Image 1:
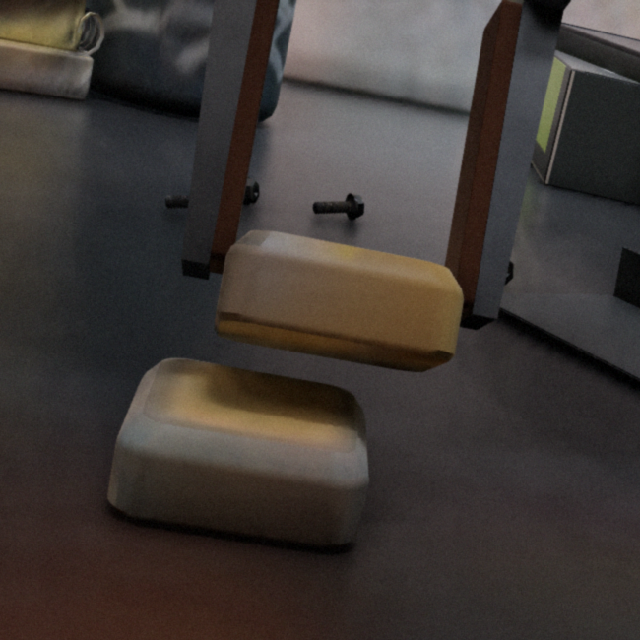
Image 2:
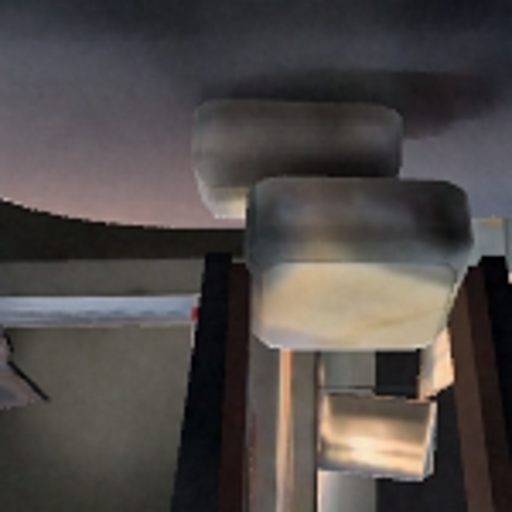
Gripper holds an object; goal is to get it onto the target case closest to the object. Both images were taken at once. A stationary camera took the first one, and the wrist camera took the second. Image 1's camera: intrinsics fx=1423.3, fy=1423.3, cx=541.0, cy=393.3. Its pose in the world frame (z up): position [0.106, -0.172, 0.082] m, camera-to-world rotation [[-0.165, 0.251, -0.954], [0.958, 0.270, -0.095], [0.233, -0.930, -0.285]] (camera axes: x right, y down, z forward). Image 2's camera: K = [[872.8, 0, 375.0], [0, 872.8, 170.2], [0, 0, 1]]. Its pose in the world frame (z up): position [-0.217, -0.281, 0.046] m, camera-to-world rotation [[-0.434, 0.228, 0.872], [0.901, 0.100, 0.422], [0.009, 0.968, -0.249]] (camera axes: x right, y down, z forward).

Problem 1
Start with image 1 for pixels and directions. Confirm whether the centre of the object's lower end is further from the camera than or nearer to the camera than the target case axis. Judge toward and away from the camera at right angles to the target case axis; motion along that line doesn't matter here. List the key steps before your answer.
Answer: Image 1: leading end at (328, 348), target case at (255, 400)
Image 2: leading end at (352, 236), target case at (294, 205)
Let g be the gap along the axis, d the offset away from image 1's camera, and s the offset to the right in image 1
s ≈ 8.8 mm
In image 1 it looks 9.5 mm out along the axis: 0.94 g + 0.33 d - 0.01 s = 9.5
In image 2 it looks 4.8 mm out along the axis: 0.98 g - 0.21 d + 0.02 s = 4.8
Solving: g = 6.8 mm, d = 9.7 mm
So: Further

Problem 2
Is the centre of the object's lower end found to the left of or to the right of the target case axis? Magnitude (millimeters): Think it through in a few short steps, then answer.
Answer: Leading end at (328, 348), target case at (255, 400)
Gap along the axis ≈ 6.8 mm
Pushed straight on, it lands at (319, 391)
Its miss has a component of 61.4 px to the right
Scale that way ≈ 7.01 px/mm
Offset = 61.4 / 7.01 = 8.8 mm
So: 8.8 mm right

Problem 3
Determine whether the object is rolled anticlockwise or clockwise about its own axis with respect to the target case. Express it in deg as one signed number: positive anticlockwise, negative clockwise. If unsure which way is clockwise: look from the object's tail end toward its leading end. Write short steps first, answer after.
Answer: Across its leading end, its midline runs from (213, 327) to (439, 368)
Matched to the target case, that would run from (213, 328) to (439, 368)
So it's rolled about 1° anticlockwise
So: 1

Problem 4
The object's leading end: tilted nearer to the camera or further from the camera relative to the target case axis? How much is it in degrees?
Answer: 22° nearer

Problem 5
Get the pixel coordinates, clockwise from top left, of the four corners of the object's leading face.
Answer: (214, 316), (459, 360), (422, 375), (212, 337)

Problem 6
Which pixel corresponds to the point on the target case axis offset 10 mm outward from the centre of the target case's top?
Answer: (268, 334)

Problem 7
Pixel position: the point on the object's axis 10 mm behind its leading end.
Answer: (339, 282)

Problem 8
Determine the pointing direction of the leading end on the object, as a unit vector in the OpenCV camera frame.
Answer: [-0.16, 0.98, -0.08]

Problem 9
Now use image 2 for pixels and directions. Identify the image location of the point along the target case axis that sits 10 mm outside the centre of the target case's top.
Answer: (293, 263)

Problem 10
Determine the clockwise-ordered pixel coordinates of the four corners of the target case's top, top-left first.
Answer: (201, 183), (393, 187), (368, 223), (210, 220)

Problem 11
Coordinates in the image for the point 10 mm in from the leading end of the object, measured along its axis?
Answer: (354, 290)

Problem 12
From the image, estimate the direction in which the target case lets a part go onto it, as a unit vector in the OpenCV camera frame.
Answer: [-0.01, -0.97, 0.25]

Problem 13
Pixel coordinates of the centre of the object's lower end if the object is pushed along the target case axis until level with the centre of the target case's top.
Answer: (352, 194)
